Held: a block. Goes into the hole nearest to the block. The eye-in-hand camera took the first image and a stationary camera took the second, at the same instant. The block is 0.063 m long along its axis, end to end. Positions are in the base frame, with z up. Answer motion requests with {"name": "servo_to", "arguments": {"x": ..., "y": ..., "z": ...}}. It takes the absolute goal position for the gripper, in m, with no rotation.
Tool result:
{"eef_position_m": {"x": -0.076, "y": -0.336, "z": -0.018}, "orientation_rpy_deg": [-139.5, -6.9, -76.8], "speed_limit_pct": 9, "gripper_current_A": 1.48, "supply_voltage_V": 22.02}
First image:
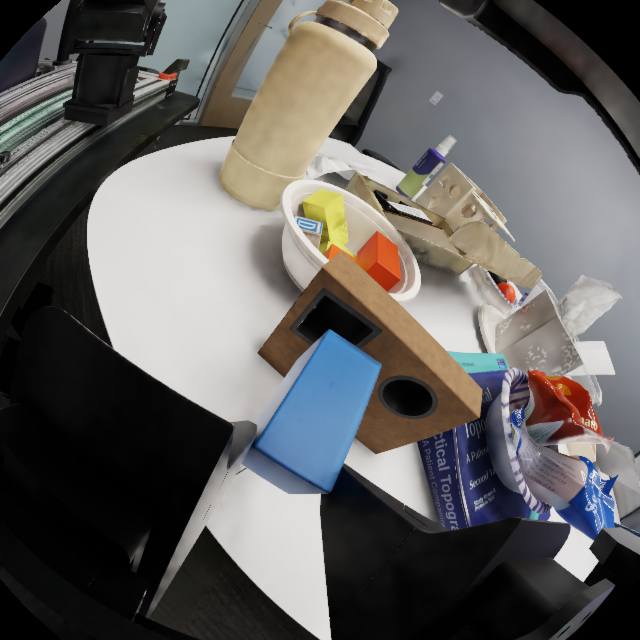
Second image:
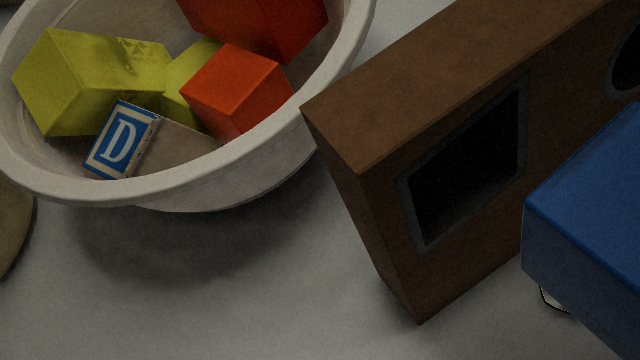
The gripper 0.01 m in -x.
{"name": "servo_to", "arguments": {"x": -0.086, "y": -0.336, "z": -0.018}}
